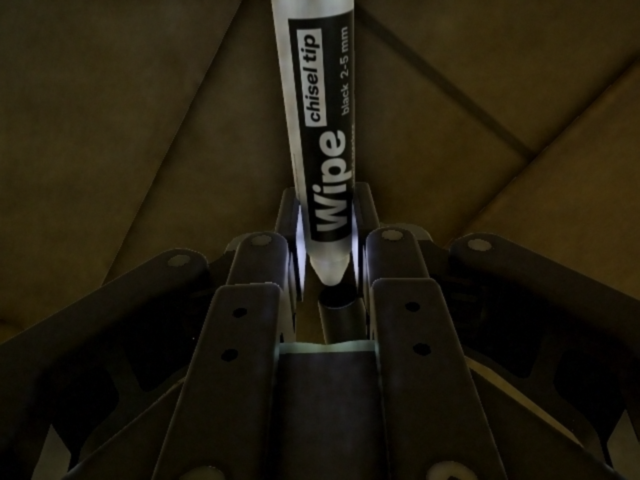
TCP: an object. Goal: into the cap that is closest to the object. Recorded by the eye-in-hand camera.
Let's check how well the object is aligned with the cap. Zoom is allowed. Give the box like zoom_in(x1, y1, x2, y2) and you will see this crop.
zoom_in(250, 170, 410, 330)
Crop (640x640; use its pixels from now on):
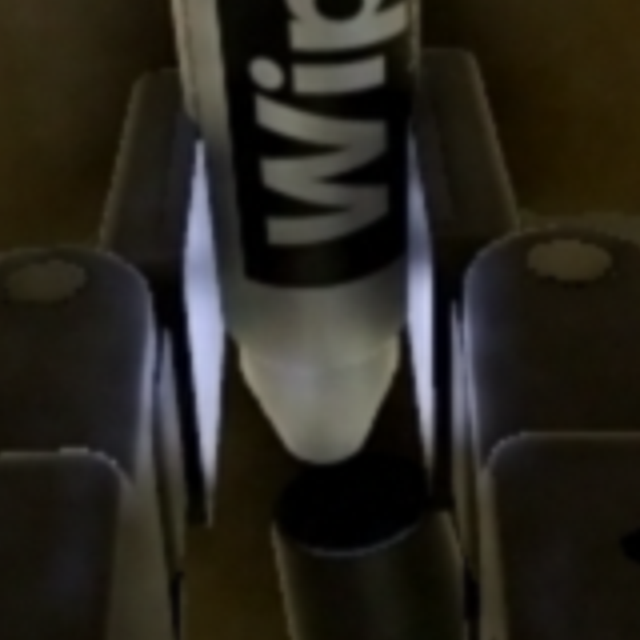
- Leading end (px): (324, 431)
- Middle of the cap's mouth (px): (353, 498)
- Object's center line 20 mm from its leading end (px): (314, 274)
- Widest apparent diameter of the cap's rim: 154 px
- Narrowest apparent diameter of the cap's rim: 97 px
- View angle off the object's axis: 43°
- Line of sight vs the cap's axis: 51°
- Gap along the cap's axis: 5.0 mm
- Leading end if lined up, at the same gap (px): (344, 457)
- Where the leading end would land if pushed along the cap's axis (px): (334, 472)
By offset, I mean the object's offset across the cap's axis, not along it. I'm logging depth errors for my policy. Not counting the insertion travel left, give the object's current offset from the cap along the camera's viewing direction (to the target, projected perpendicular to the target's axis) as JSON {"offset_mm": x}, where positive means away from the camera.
{"offset_mm": 4.7}
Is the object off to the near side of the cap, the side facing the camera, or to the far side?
far
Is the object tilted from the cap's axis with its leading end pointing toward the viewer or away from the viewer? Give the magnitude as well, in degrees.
11° away
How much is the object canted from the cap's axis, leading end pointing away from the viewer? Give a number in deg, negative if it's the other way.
11
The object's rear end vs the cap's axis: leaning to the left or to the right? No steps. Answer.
Right
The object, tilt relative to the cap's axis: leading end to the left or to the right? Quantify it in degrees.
7° left
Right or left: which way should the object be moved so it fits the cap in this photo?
right
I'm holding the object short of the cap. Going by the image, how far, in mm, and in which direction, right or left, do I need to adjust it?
1.2 mm, right
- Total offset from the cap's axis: 4.9 mm
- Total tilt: 13°
